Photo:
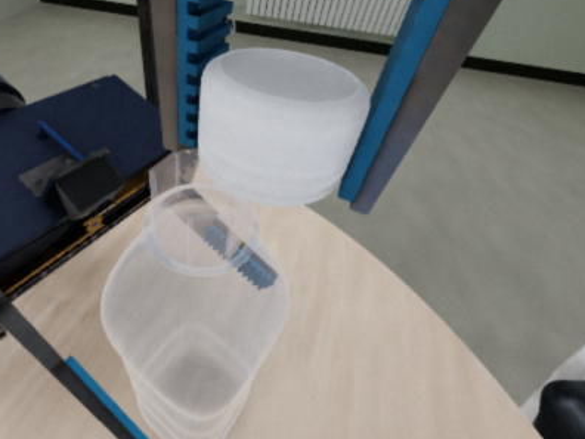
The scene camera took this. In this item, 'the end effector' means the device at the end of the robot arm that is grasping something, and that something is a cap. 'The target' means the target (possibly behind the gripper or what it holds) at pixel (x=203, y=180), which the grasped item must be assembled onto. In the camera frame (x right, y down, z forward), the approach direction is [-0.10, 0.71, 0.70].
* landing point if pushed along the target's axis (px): [262, 188]

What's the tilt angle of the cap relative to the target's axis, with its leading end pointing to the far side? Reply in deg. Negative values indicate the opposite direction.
-5

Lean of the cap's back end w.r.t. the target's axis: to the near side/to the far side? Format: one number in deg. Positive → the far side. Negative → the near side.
5
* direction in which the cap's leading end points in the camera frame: [-0.12, 0.77, 0.63]
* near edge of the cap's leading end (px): [268, 210]
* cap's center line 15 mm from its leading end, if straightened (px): [280, 107]
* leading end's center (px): [268, 164]
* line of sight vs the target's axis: 47 degrees
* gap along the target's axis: 8 mm
